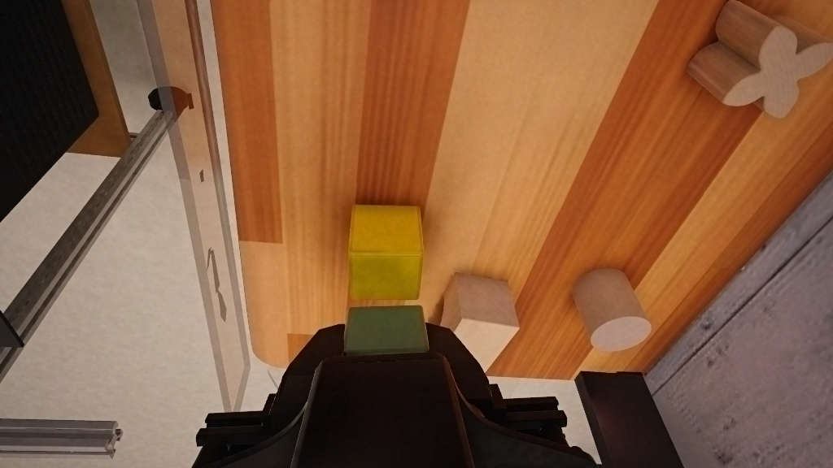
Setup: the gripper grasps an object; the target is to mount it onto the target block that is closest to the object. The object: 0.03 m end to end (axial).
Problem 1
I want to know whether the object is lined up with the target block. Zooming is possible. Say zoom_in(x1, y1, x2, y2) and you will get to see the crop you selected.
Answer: zoom_in(320, 200, 530, 410)
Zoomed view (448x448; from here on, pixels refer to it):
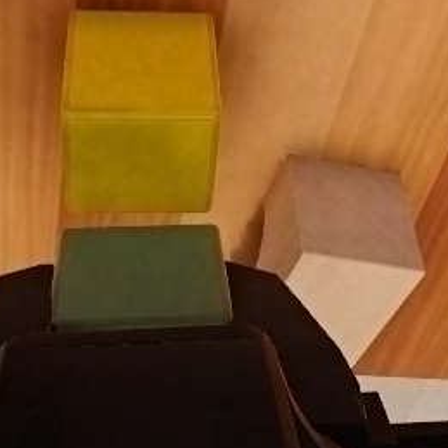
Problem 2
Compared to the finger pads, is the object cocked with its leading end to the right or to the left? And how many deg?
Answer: 0 degrees
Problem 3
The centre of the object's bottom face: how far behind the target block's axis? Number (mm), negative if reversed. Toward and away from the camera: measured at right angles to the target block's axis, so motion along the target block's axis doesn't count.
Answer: 13
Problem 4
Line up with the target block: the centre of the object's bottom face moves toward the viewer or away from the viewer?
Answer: Toward
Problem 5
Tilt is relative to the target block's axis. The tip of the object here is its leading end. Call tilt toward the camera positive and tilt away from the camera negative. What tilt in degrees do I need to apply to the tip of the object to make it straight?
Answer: +20°
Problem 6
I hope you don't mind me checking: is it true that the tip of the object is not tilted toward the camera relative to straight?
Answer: Yes
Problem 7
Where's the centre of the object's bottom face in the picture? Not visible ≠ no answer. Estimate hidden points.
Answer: (141, 289)
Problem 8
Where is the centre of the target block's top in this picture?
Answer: (140, 167)
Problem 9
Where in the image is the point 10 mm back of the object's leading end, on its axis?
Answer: (141, 323)
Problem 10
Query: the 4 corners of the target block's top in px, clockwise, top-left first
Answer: (59, 112), (223, 114), (211, 216), (64, 216)
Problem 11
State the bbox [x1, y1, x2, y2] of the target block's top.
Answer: [59, 112, 223, 216]
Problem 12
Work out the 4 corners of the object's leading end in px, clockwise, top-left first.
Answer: (59, 224), (219, 220), (217, 350), (66, 355)
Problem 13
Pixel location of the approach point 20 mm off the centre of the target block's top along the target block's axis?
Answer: (140, 255)
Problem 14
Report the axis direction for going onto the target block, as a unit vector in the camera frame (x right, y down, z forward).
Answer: [-0.05, -0.68, 0.73]
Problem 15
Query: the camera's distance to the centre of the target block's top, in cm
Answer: 18.3 cm
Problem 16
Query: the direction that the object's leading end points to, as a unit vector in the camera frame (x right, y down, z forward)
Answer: [-0.07, -0.38, 0.92]
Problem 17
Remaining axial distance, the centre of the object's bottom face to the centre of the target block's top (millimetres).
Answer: 18 mm
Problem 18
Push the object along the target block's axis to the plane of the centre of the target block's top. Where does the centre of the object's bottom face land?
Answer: (141, 211)
